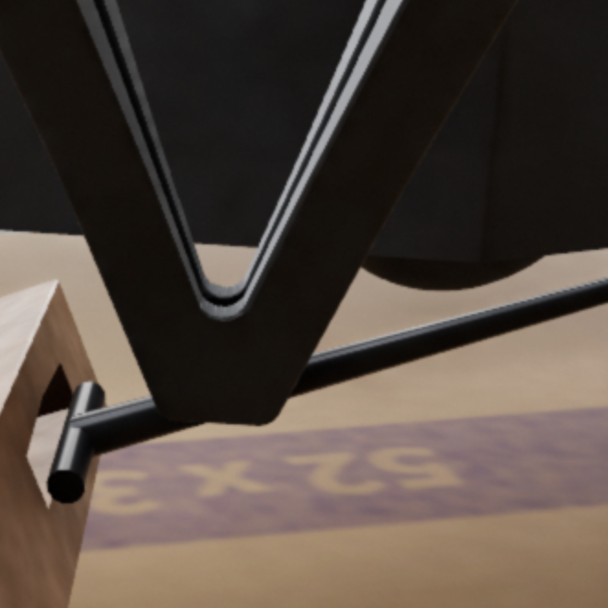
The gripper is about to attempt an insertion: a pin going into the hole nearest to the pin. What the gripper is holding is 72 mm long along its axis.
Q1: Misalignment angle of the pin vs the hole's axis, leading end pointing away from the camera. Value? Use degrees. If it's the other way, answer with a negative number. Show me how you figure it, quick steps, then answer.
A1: If it were straight, the pin would be seen about 75° from end-on
It's seen about 75° from end-on
Its rear end leans 75 - 75 = 0°
=> 0

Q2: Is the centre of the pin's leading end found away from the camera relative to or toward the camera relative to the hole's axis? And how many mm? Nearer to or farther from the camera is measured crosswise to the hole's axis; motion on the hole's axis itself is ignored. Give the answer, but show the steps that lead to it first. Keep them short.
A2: Leading end at [62, 442], hole at [54, 428]
Gap along the axis ≈ 0.4 mm
Pushed straight in, it lands at [59, 442]
Its miss has a component of 0.1 px away from the camera
Scale that way ≈ 1.95 px/mm
Offset = 0.1 / 1.95 = 0.1 mm
=> Away, 0.1 mm

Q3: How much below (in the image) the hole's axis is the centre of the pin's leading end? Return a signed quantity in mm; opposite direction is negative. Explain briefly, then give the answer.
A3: Leading end at [62, 442], hole at [54, 428]
Gap along the axis ≈ 0.4 mm
Pushed straight in, it lands at [59, 442]
Its miss has a component of 15.2 px down in the image
Scale that way ≈ 7.42 px/mm
Offset = 15.2 / 7.42 = 2.0 mm
=> +2.0

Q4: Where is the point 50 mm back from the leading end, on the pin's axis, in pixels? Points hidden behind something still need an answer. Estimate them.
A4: [443, 335]

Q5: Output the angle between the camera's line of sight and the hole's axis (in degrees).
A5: 75°
